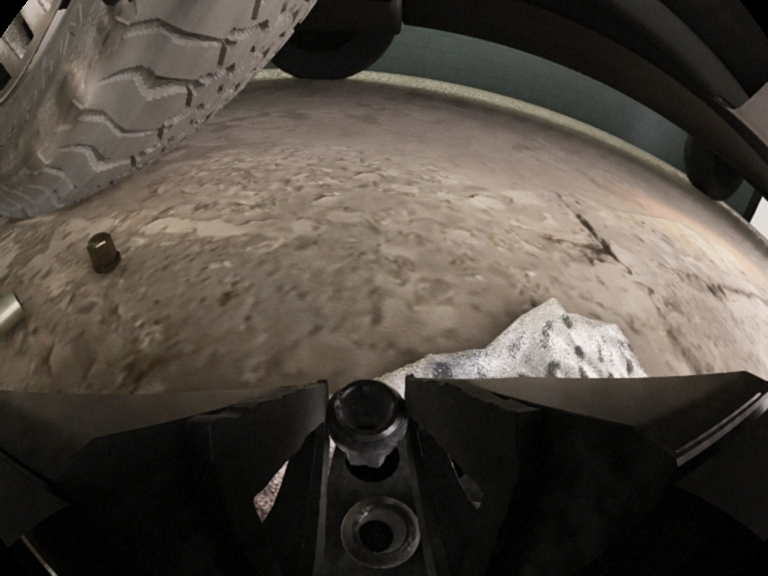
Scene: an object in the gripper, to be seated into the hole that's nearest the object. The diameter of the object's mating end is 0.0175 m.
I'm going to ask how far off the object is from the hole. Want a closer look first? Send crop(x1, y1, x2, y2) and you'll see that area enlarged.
crop(300, 350, 450, 500)
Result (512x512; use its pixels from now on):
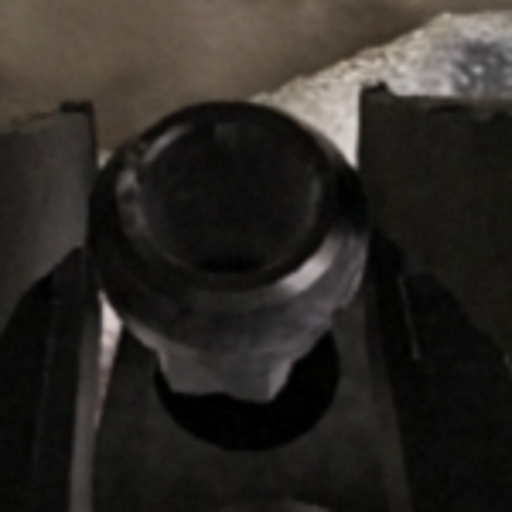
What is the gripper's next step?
Tilt the object's tail end 4.4° to the right, pivoting on its leading end. Shift the object 2 mm to the right and 2 mm nearer to the camera. Then slide it straight in.
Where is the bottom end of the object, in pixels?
[230, 324]
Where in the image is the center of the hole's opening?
[245, 364]
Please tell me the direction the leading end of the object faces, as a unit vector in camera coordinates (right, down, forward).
[-0.04, 0.75, 0.66]
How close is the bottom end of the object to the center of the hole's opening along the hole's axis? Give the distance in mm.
6 mm
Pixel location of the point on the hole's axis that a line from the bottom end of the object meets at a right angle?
[250, 345]
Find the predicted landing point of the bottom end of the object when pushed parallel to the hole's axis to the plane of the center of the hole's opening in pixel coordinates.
[226, 343]
